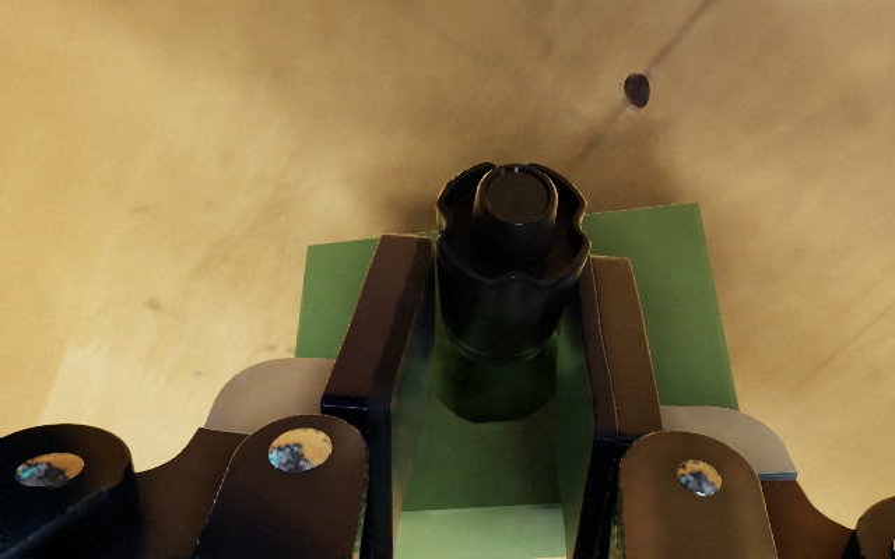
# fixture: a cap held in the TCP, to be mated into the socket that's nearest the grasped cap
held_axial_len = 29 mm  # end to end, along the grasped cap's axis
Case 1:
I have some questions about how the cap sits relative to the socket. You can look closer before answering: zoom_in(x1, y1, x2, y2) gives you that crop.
zoom_in(340, 80, 740, 480)
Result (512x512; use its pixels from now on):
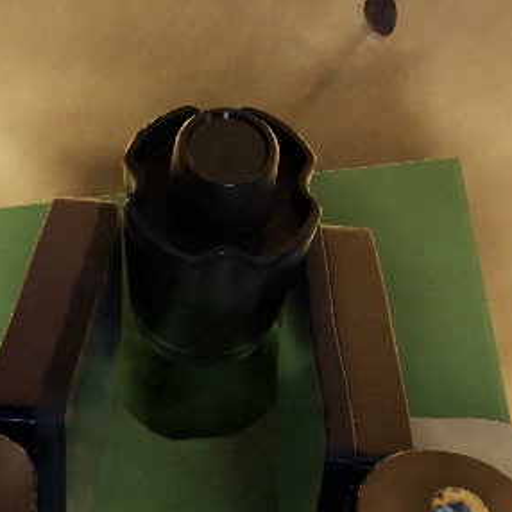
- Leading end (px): (201, 304)
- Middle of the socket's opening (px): (200, 361)
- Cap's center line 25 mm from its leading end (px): (223, 169)
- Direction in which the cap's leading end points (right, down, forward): [-0.03, 0.52, 0.85]
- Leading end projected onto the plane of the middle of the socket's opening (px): (217, 361)
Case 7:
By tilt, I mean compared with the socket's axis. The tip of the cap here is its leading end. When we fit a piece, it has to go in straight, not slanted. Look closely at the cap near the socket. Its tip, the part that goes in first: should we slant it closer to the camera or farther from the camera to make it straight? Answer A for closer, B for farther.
A
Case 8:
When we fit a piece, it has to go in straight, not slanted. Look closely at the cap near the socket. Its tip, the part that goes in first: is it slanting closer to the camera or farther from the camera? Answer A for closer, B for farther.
B
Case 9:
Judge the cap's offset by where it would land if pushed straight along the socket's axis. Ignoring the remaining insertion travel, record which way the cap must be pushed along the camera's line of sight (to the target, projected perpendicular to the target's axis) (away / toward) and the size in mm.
Away, 0.7 mm
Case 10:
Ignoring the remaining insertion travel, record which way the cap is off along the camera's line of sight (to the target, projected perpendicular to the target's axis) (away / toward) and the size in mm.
Toward, 0.7 mm
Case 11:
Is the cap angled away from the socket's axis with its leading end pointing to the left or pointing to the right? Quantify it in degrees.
Left, 12 deg
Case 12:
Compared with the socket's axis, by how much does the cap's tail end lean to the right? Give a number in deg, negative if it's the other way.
12
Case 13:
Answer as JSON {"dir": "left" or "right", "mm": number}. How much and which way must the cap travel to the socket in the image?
{"dir": "left", "mm": 2.0}
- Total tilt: 13 deg
